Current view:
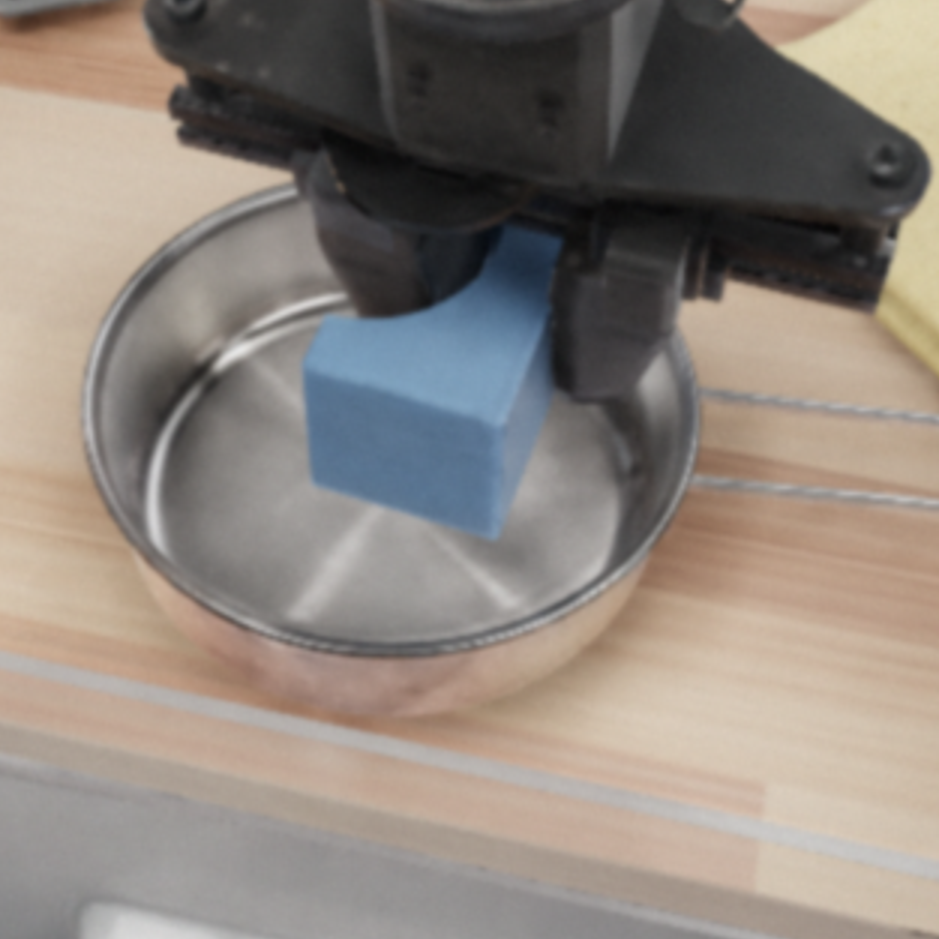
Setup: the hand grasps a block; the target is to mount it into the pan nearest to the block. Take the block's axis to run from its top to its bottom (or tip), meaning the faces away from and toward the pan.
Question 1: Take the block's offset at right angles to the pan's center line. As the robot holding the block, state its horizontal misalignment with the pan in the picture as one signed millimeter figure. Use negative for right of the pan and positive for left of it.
-12.4 mm

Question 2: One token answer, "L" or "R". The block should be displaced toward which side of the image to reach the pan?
L

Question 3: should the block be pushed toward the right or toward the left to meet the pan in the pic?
toward the left

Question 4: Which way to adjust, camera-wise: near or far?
Near.

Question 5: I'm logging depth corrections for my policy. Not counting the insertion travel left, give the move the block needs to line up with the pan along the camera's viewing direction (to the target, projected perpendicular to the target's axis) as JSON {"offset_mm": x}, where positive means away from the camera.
{"offset_mm": -1.9}

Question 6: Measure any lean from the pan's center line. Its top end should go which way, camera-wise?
Away from the camera.

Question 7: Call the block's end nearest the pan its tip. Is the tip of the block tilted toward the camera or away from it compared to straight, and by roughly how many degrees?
Away from the camera, 2°
